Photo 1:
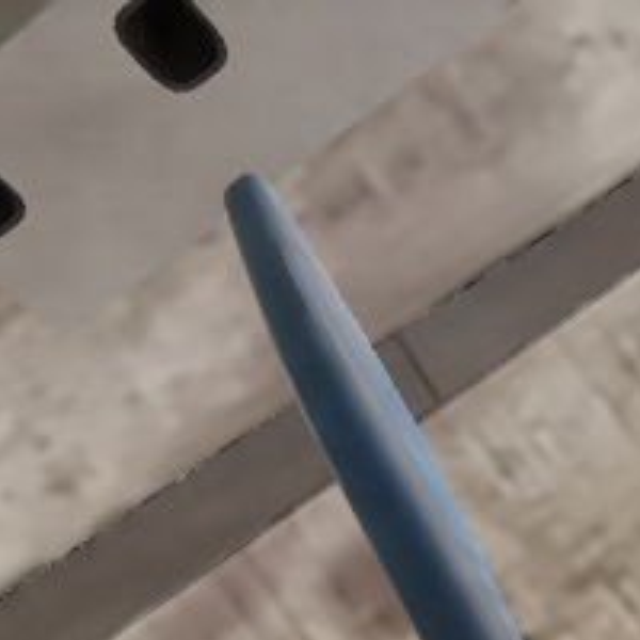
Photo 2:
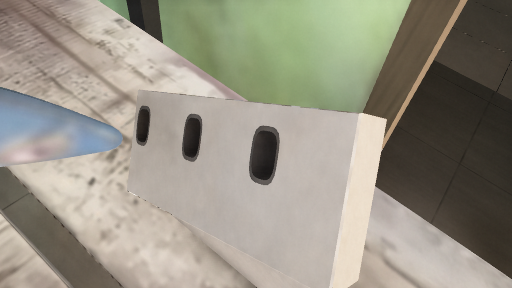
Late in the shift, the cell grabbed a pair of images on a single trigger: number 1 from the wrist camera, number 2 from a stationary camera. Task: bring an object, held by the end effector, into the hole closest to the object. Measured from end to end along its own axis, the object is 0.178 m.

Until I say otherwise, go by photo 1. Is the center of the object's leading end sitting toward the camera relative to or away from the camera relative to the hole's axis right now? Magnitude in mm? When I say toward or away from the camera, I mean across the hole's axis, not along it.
away, 1.6 mm
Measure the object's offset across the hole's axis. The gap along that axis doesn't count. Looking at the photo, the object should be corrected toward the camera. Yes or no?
Yes
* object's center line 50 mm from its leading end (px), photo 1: [395, 488]
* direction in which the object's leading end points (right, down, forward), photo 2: [0.63, 0.08, 0.77]
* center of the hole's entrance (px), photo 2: [191, 137]
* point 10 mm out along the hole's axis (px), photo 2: [167, 136]
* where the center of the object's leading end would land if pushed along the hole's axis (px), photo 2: [190, 142]
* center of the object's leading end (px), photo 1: [242, 182]
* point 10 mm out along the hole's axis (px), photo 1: [196, 90]
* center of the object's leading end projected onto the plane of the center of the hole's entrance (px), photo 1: [178, 49]
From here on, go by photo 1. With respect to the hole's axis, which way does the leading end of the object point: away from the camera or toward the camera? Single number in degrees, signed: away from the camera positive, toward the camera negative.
3
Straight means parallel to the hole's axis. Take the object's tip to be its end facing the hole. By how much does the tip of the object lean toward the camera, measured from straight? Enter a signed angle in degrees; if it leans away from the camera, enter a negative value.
-3°
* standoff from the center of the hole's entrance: 25.4 mm
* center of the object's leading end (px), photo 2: [121, 139]
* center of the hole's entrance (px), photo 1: [172, 40]
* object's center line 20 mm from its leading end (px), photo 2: [44, 131]
